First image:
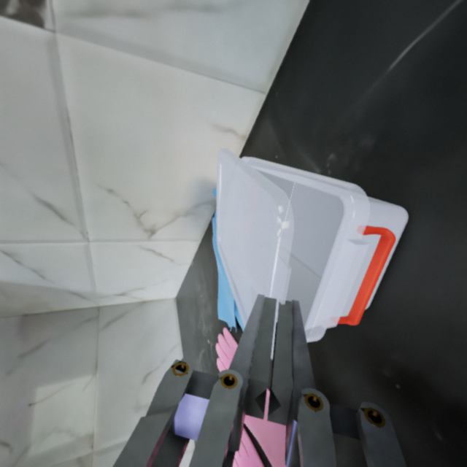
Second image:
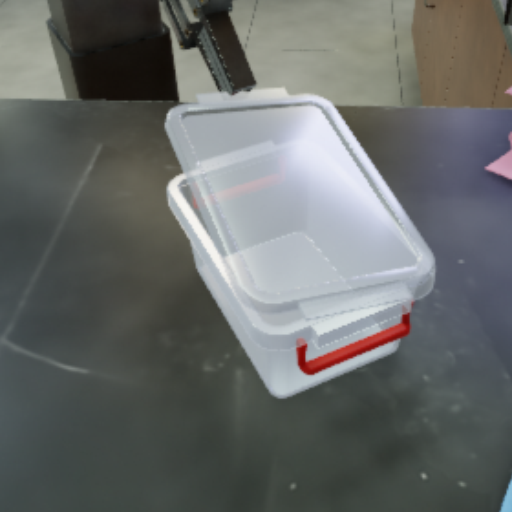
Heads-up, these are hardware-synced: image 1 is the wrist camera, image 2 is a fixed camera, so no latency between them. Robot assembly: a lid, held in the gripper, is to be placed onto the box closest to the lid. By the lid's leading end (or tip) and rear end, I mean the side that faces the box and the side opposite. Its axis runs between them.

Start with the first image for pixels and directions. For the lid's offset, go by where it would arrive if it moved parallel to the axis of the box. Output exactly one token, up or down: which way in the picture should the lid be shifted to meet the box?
up

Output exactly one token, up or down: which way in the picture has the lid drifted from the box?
down

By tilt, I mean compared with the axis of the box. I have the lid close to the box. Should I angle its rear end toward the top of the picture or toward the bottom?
Top

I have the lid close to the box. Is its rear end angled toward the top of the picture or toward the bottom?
Bottom

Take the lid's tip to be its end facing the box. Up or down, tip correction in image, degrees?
Down 4°

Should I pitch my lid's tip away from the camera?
Yes.

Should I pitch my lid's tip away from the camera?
Yes.

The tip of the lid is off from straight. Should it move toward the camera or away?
away
